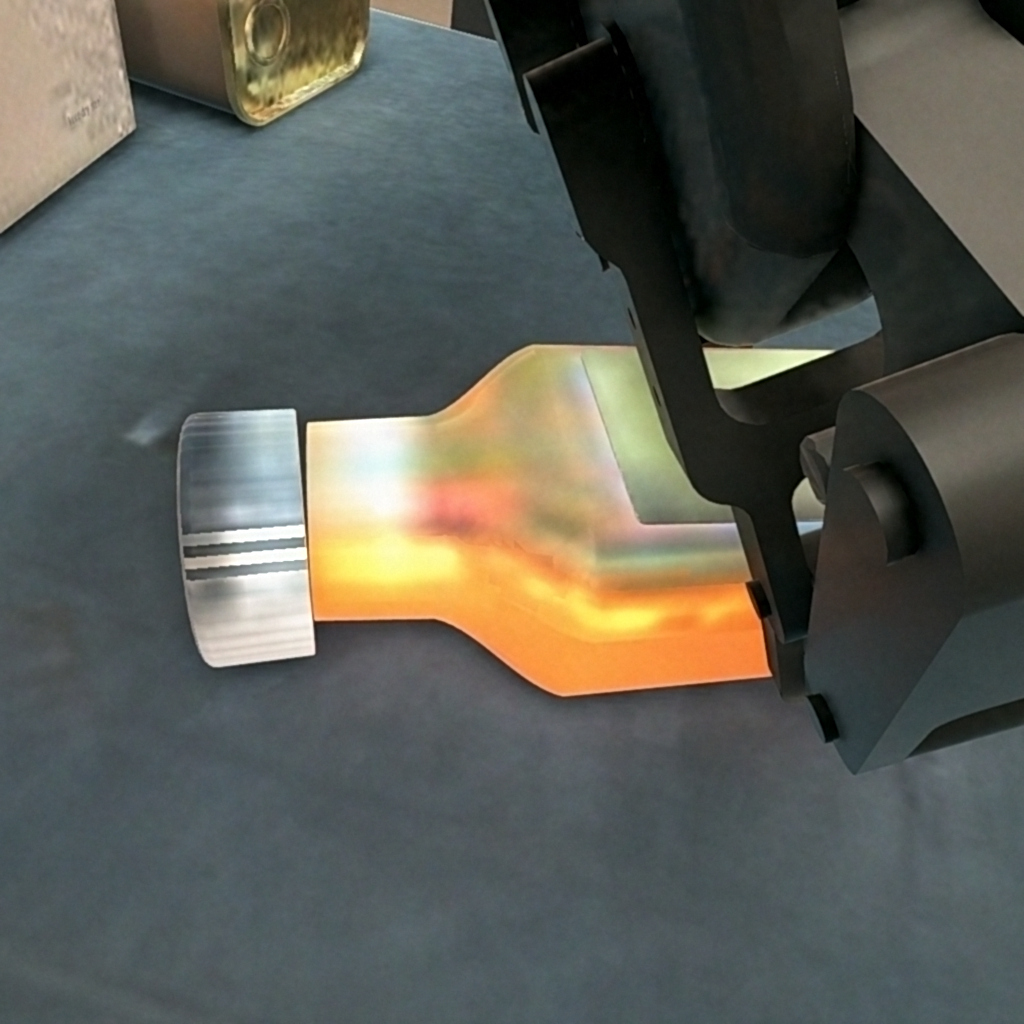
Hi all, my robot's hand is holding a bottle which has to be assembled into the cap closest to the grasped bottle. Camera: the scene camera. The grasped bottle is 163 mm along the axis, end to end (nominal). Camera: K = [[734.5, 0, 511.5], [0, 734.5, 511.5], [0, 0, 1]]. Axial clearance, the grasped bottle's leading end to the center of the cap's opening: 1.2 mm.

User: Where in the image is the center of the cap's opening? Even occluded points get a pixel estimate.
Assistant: (304, 531)
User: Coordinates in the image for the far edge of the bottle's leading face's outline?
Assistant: (314, 522)
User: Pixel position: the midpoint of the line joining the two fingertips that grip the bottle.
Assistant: (761, 514)
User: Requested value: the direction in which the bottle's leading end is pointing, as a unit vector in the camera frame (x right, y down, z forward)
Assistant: [-0.97, 0.03, -0.23]
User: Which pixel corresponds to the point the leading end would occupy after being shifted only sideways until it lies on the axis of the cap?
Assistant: (312, 530)
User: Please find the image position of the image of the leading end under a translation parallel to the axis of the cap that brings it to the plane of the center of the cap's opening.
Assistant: (304, 522)
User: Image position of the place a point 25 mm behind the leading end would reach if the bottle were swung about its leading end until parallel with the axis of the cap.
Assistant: (457, 509)
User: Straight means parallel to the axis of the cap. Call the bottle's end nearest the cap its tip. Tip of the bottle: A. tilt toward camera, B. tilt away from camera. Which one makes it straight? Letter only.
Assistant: A
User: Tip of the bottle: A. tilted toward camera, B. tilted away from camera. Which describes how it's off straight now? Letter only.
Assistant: B
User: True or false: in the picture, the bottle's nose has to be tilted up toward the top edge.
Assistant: False
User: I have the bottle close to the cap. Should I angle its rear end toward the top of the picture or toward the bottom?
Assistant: Top
